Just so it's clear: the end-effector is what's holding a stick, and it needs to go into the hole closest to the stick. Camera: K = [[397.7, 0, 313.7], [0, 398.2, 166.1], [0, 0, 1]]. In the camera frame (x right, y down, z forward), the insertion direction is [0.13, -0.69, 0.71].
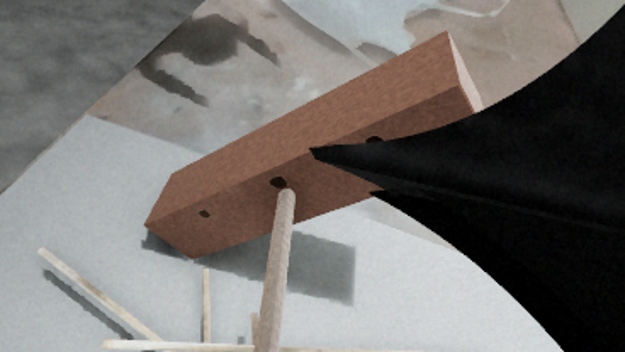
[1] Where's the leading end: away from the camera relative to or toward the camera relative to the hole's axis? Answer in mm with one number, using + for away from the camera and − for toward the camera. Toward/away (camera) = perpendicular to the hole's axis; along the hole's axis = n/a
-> 1.8
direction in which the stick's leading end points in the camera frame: [0.03, -0.60, 0.80]

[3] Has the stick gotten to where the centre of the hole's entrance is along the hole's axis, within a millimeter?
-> no
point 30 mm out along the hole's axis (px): [262, 243]

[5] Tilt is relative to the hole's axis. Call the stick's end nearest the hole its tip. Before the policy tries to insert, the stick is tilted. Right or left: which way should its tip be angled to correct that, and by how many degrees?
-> Right, 4 degrees

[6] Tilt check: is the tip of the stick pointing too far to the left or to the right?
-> left

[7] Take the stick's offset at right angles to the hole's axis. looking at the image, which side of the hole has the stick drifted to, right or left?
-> right

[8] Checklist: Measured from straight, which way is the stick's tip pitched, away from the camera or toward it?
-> The tip is pitched 8° away from the camera.

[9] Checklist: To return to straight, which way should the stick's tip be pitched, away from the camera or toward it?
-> The tip should be pitched 8° toward the camera.
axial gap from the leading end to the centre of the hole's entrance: 3.6 mm
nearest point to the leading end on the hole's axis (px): [276, 189]
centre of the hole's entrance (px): [278, 183]
